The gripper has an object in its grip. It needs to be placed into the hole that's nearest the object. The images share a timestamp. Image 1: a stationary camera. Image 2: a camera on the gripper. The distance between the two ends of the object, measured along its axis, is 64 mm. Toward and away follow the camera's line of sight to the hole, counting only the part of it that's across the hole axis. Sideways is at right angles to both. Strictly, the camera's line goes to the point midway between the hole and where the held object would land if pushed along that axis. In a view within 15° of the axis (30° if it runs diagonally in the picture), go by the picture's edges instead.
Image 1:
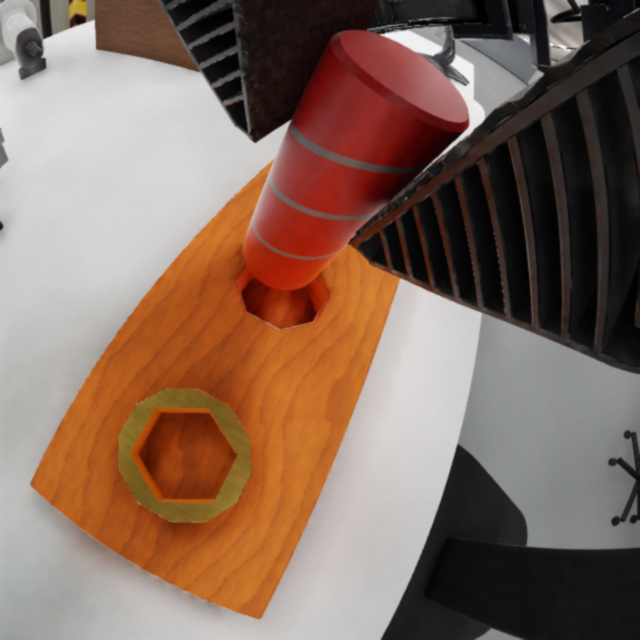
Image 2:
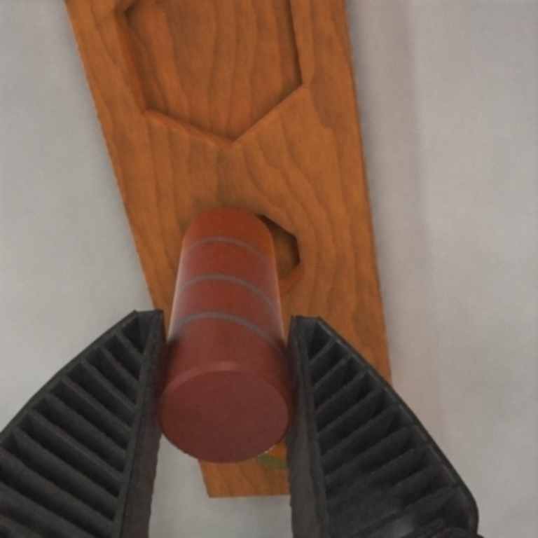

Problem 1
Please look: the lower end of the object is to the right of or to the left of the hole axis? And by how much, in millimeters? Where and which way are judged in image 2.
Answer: 7.9 mm left
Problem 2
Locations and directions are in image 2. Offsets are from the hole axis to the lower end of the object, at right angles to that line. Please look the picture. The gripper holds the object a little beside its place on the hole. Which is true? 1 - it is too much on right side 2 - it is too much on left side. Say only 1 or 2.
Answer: 2
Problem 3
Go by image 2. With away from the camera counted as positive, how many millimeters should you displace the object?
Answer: 2.9 mm
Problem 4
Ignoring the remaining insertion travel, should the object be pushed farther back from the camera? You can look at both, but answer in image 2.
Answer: Yes.
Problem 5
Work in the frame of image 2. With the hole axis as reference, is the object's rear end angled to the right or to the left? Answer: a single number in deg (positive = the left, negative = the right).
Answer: -12
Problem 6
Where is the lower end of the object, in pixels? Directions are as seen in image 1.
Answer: (282, 253)
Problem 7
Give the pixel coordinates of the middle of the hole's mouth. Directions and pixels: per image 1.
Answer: (284, 285)
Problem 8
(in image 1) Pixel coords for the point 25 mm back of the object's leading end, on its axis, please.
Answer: (312, 206)
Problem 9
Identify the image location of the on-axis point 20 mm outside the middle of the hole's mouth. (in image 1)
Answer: (299, 242)
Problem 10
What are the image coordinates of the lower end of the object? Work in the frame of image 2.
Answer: (228, 247)
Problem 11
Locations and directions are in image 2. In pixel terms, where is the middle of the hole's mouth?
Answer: (253, 261)
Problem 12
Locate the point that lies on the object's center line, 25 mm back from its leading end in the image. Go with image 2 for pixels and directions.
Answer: (227, 298)
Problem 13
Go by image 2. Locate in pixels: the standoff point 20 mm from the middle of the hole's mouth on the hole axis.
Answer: (241, 295)
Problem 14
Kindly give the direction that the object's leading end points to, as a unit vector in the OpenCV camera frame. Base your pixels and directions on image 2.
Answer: [-0.05, -0.50, 0.86]
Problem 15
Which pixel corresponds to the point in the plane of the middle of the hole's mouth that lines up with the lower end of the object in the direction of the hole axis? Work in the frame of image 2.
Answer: (231, 241)
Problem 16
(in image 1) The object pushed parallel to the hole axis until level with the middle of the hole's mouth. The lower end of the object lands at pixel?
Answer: (279, 262)
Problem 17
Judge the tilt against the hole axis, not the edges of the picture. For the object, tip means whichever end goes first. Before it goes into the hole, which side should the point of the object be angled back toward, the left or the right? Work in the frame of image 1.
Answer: It should be angled back toward the right.
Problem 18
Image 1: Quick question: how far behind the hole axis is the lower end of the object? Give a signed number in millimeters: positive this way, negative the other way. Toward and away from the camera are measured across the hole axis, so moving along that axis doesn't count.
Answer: 7.7
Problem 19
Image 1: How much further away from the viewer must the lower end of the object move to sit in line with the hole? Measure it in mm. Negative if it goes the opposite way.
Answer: -7.7
